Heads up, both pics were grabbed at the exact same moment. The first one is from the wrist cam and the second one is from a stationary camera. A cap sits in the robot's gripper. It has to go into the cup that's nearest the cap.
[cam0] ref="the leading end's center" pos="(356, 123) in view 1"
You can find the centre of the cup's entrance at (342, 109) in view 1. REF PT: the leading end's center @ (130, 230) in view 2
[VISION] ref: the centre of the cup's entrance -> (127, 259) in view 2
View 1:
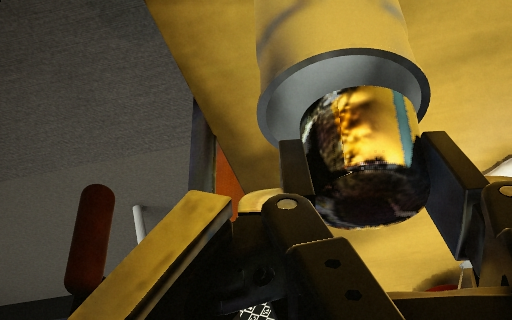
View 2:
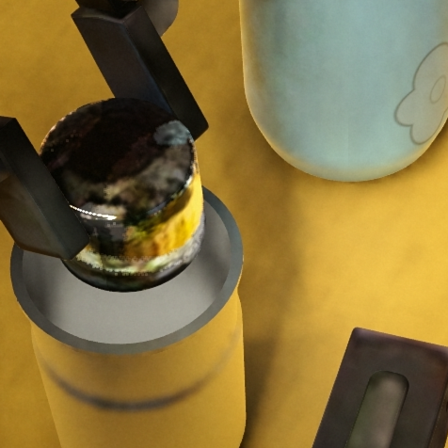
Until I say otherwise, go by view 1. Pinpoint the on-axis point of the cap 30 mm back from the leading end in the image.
(367, 201)

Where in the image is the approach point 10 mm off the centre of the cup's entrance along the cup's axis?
(346, 132)

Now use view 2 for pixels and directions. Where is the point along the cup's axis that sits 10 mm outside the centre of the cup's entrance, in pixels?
(123, 235)

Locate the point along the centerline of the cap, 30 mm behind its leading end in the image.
(113, 156)

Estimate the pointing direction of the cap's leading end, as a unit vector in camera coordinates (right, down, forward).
[0.02, 0.57, 0.82]

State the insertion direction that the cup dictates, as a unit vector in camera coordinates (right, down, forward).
[-0.01, 0.61, 0.79]

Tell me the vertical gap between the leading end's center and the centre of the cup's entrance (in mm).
7.2 mm

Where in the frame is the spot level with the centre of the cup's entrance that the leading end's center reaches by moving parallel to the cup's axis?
(133, 247)

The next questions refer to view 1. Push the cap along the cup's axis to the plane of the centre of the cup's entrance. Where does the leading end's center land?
(353, 106)

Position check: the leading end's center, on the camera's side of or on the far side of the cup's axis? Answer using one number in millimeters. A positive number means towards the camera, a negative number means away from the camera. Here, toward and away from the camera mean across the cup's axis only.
0.4

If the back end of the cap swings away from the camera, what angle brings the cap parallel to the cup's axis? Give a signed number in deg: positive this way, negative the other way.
1

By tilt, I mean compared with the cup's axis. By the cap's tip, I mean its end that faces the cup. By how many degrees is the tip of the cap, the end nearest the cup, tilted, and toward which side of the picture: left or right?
3° to the right

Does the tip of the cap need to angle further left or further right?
Further left
